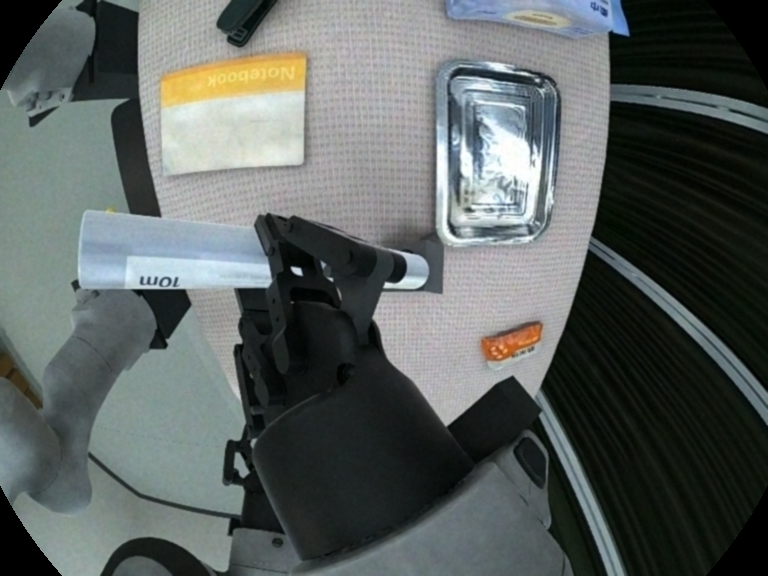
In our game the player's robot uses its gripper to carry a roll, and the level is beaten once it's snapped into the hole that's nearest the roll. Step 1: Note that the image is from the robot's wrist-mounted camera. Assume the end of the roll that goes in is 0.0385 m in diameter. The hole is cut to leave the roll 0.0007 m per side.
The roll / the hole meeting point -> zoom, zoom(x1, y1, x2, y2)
zoom(360, 220, 470, 330)
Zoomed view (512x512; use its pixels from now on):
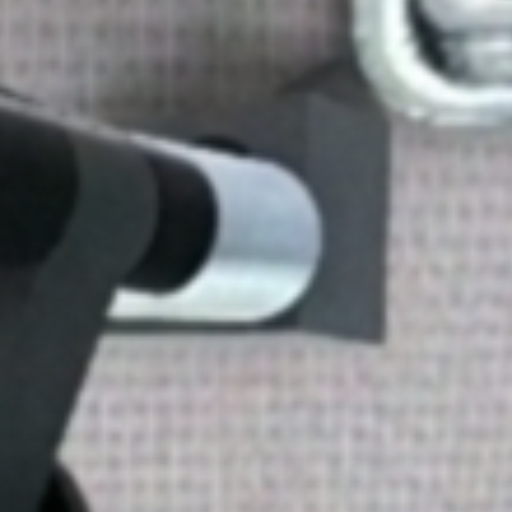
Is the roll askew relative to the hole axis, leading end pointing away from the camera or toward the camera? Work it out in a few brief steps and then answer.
If it were straight, the roll would be seen about 38° from end-on
It's seen about 30° from end-on
Its rear end leans 38 - 30 = 8° toward the camera, so its leading end points away from the camera
Final answer: away
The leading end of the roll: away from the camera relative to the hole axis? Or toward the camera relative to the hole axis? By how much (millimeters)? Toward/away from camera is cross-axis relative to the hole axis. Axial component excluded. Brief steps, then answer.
Leading end at [253, 240], hole at [206, 211]
Gap along the axis ≈ 9.4 mm
Pushed straight in, it lands at [276, 246]
Its miss has a component of 76.2 px toward the camera
Scale that way ≈ 3.06 px/mm
Offset = 76.2 / 3.06 = 24.9 mm
Final answer: toward, 24.9 mm
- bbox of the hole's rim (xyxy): [148, 136, 268, 286]
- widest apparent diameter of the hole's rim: 153 px
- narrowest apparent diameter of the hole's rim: 116 px
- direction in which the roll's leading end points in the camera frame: [0.59, 0.00, 0.81]
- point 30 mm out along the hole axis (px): [128, 191]
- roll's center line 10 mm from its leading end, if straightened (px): [228, 234]
